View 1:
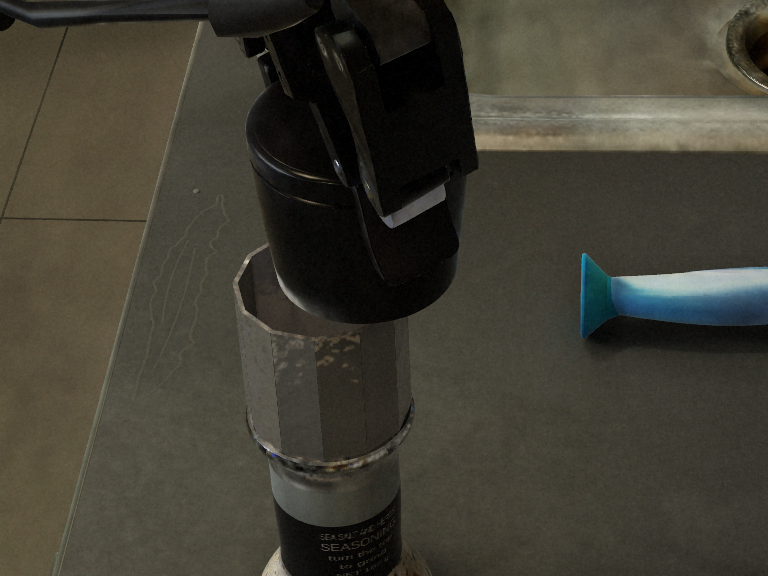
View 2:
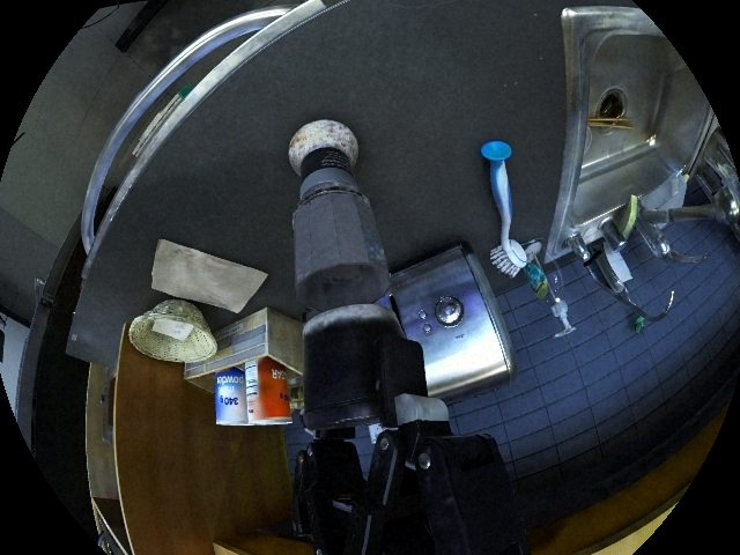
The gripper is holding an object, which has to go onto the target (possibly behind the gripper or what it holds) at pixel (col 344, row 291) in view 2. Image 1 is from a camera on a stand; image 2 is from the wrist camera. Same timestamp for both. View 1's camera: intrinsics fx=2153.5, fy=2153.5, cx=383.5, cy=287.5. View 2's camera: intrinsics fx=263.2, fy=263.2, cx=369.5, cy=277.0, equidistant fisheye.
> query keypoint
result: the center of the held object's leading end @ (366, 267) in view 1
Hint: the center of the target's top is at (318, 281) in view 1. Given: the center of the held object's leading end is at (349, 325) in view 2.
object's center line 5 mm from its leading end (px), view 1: (366, 253)
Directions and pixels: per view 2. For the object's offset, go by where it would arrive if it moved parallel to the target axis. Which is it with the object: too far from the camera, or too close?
Too far from the camera, 16.8 mm.
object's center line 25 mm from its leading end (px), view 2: (358, 370)
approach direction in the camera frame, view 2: [-0.19, -0.83, 0.52]
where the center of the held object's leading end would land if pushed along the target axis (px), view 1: (368, 300)
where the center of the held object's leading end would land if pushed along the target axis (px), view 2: (346, 305)
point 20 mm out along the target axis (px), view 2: (350, 327)
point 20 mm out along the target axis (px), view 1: (314, 227)
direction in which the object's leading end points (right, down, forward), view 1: [0.04, 0.76, 0.64]
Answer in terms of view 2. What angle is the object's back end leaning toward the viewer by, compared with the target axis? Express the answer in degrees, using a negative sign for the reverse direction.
0
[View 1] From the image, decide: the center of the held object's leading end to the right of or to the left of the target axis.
right
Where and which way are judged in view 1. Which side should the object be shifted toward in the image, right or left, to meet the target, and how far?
Left, 13.7 mm
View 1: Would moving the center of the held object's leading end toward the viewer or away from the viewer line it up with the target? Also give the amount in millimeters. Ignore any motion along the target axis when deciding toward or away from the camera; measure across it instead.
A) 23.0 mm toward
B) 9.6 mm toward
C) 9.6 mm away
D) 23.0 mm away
C
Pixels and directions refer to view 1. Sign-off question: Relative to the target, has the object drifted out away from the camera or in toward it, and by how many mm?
In toward the camera, 9.6 mm
